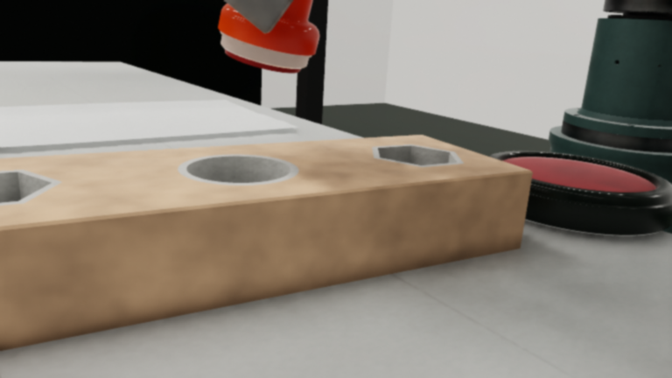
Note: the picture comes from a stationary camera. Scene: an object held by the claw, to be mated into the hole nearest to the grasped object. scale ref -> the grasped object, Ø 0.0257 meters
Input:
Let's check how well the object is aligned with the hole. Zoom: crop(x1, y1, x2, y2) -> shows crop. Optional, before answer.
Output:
crop(130, 0, 390, 260)
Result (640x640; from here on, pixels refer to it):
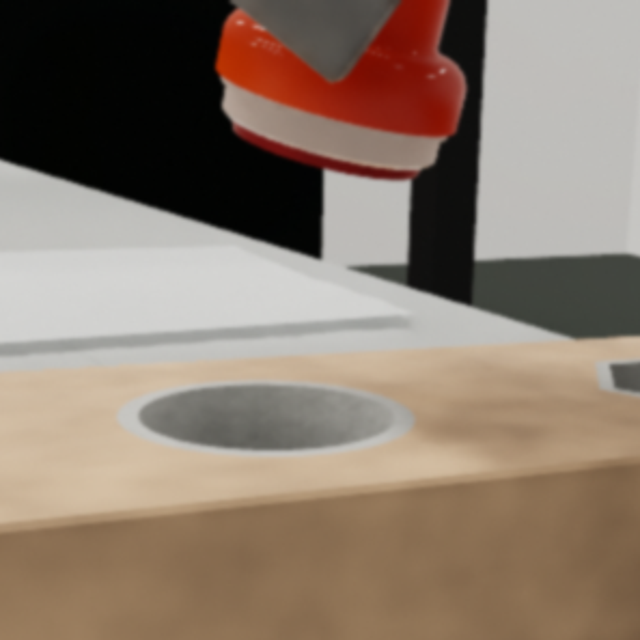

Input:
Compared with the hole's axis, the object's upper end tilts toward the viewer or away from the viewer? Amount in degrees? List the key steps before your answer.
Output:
If it were straight, the object would be seen about 86° from end-on
It's seen about 79° from end-on
Its upper end leans 86 - 79 = 7° toward the viewer, so its lower end points away from the viewer
So: Toward, 7 degrees

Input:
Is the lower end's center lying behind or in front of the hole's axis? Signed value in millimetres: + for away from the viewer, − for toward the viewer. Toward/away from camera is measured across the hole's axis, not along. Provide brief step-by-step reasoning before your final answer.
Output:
Lower end at (326, 150), hole at (268, 414)
Gap along the axis ≈ 26.6 mm
Pushed straight in, it lands at (322, 391)
Its miss has a component of 24.2 px away from the viewer
Scale that way ≈ 2.31 px/mm
Offset = 24.2 / 2.31 = 10.5 mm
So: 10.5

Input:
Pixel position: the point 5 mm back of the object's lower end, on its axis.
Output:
(336, 104)

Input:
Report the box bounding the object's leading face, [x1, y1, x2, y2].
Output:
[224, 119, 425, 183]

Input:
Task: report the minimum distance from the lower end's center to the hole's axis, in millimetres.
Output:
11.9 mm
